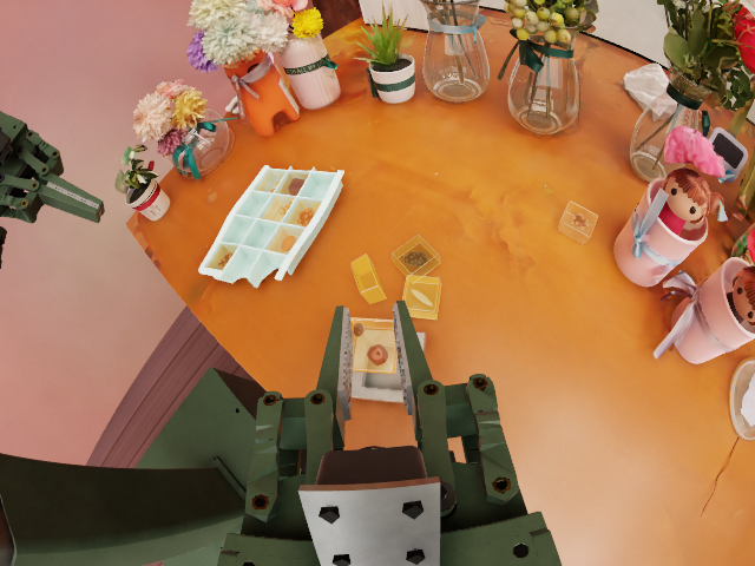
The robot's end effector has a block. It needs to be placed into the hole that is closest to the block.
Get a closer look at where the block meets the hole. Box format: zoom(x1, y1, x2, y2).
zoom(340, 300, 460, 420)
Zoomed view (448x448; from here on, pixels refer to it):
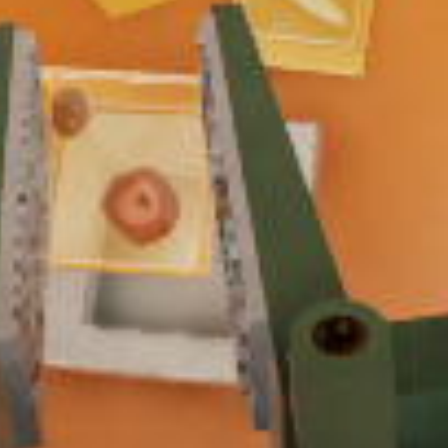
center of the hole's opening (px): (168, 248)
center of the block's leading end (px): (127, 186)
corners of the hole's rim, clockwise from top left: (101, 160), (256, 170), (240, 340), (80, 325)
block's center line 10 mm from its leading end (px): (124, 174)
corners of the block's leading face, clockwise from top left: (52, 95), (215, 105), (205, 280), (36, 268)
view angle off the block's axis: 12 degrees
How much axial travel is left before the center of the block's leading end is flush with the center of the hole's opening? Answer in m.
Hard to tell when looking along the axis: probably 0.0290 to 0.0540 m. A side view would help.
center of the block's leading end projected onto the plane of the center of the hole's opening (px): (166, 230)
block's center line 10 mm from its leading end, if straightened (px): (114, 172)
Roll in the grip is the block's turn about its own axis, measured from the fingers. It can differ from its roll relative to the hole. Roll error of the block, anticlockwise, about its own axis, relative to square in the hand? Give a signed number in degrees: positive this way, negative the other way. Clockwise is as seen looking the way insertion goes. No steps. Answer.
-9
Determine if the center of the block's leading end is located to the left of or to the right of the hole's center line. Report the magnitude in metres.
left, 0.0005 m
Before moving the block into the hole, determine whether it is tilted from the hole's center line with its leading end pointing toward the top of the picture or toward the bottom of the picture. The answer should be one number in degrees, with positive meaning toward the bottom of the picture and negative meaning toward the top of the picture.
-2
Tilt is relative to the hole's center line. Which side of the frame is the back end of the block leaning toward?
Right
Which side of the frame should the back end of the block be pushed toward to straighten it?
Left
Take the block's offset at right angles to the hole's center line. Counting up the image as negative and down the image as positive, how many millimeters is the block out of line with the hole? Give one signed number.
-3.7 mm
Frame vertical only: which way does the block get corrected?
Toward the bottom
